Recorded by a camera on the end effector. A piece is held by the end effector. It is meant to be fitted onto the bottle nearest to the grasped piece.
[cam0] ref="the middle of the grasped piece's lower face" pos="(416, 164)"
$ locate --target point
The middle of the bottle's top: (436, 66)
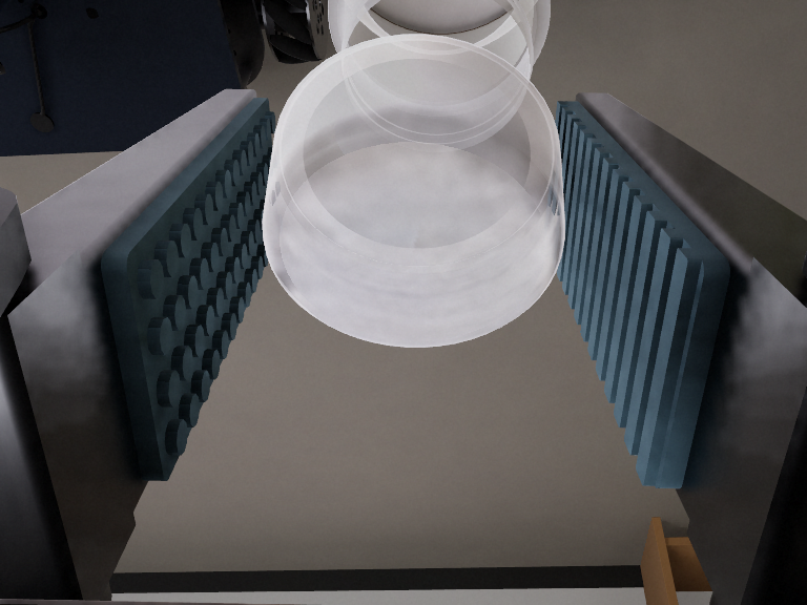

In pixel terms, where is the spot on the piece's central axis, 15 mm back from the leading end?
(413, 228)
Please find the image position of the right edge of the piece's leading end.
(557, 168)
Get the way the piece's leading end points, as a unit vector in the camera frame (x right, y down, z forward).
[0.04, -0.72, 0.69]
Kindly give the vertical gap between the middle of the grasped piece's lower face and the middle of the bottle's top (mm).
27
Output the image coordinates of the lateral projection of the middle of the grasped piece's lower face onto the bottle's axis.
(434, 161)
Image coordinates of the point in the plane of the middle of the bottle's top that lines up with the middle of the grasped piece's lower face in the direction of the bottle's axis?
(420, 69)
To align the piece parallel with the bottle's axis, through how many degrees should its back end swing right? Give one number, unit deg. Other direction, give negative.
0
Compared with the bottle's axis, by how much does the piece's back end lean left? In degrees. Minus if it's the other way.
0
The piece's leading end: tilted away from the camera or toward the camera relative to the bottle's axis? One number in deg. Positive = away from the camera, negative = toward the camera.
1
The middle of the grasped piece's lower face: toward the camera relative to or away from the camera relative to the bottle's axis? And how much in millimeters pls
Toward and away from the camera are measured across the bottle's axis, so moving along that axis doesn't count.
1 mm away
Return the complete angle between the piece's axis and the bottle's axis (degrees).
1
